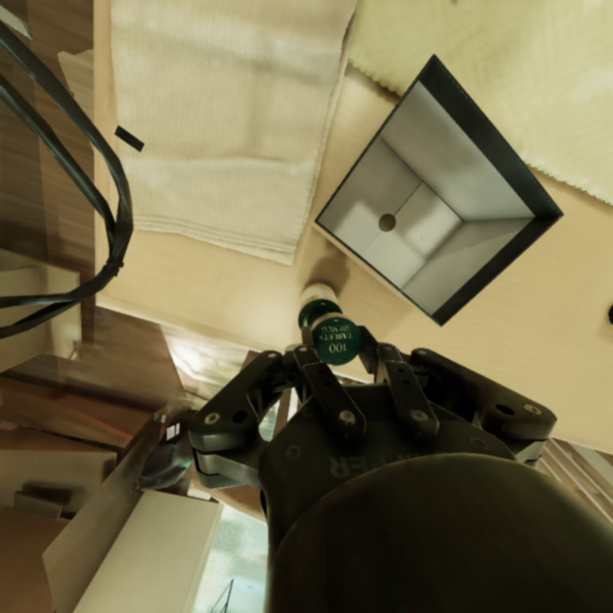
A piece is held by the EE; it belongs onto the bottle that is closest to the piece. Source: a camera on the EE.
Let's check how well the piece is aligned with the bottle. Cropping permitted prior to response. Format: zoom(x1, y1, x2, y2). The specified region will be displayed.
zoom(290, 260, 400, 370)
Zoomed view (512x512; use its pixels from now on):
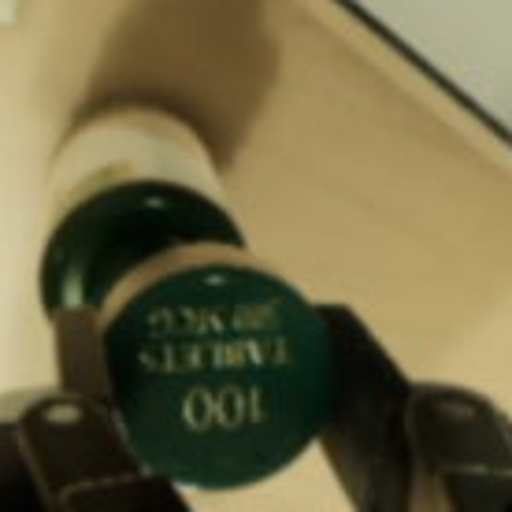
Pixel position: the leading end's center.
[202, 349]
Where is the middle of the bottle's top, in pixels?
[153, 331]
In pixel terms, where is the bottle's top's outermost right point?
[225, 317]
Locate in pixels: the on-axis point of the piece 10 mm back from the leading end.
[211, 373]
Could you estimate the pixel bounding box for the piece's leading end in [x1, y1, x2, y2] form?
[91, 243, 313, 450]
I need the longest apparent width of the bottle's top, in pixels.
145
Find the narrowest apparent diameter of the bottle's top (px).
129
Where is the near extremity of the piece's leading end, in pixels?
[181, 245]
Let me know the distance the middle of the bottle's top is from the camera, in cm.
20.5 cm
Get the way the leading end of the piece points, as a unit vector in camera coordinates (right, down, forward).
[-0.02, -0.25, 0.97]
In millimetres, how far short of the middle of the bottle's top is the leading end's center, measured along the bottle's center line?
32.2 mm
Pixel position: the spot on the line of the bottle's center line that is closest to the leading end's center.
[166, 413]
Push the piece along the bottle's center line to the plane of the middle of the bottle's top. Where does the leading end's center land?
[183, 275]
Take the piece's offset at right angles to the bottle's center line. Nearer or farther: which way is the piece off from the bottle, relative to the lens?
Nearer
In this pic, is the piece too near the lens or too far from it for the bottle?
Too near
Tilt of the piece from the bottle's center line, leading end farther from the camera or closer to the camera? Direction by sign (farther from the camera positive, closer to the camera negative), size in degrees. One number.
6
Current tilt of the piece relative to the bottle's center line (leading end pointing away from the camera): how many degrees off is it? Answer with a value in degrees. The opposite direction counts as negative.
6
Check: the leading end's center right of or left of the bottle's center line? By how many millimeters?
8.6 mm right
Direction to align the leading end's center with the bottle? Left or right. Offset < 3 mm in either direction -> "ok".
left
